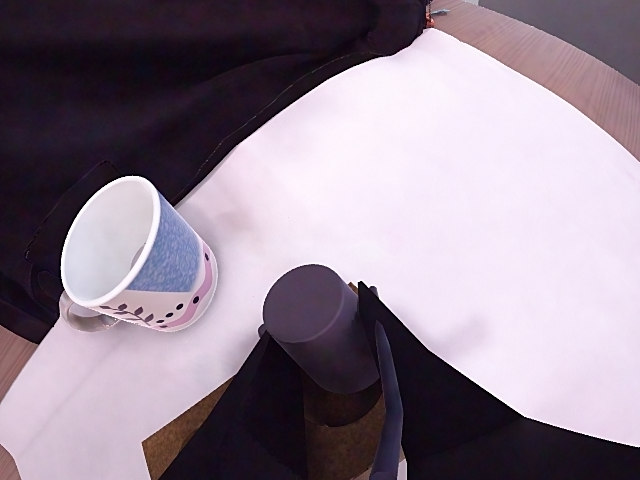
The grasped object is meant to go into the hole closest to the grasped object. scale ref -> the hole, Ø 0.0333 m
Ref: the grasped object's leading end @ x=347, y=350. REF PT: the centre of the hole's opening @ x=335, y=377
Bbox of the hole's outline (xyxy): [289, 332, 385, 426]
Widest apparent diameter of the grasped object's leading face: 90 px
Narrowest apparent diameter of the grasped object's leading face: 79 px
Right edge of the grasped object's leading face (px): x=391, y=341
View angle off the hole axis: 26°
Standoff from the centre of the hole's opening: 3 mm
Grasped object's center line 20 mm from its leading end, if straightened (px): x=324, y=324
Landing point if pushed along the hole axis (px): x=350, y=353
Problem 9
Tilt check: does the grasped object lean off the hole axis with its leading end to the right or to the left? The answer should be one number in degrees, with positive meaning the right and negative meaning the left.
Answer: 0
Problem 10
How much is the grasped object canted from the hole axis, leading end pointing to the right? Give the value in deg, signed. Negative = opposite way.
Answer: 0
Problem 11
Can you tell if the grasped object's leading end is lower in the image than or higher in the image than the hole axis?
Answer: Higher
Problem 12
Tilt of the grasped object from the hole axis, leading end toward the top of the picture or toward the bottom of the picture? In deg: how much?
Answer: Up, 2°
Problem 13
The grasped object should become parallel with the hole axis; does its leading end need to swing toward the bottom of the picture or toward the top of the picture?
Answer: Down
